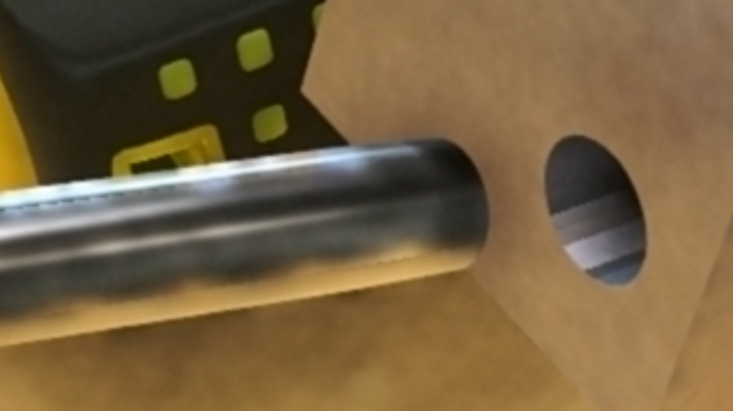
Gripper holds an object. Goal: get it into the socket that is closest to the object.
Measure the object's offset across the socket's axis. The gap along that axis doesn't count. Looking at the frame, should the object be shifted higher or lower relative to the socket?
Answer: Lower

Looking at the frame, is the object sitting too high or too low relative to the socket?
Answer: Too high

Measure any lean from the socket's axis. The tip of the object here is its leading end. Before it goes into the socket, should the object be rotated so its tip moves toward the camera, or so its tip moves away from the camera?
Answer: It should be rotated so its tip moves toward the camera.

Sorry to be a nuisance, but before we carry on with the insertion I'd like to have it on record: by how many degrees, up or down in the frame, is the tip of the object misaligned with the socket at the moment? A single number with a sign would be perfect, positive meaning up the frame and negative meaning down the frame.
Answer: -9°

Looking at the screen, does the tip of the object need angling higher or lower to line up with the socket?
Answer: Higher

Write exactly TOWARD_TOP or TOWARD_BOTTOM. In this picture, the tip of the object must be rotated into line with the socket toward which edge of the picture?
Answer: TOWARD_TOP

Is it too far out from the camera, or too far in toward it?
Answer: Too far out from the camera, 2 mm.
